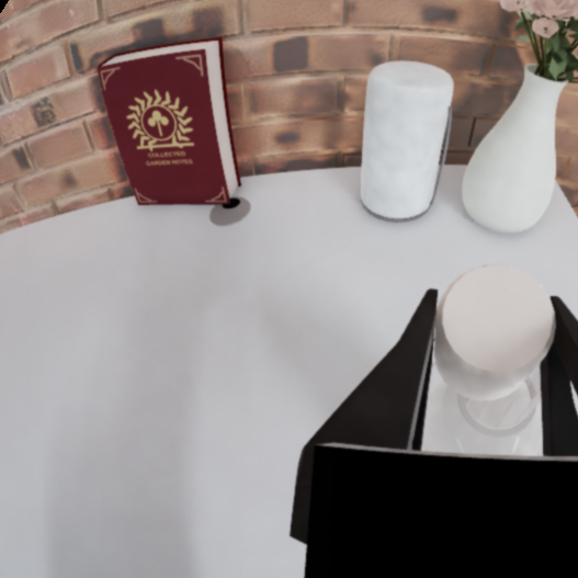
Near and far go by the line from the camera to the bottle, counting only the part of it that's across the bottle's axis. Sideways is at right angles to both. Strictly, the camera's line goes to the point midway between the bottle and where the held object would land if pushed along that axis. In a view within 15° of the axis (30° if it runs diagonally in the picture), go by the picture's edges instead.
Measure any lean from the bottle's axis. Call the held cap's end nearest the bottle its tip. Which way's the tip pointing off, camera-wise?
Away from the camera.
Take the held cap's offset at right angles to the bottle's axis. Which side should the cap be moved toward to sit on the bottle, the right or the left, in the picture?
right
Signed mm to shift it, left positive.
-12.9 mm
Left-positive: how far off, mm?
12.9 mm
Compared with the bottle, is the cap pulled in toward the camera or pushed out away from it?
Pulled in
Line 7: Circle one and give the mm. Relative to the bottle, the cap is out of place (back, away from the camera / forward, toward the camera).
Forward, toward the camera, 8.9 mm
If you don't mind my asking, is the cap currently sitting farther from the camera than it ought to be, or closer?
closer
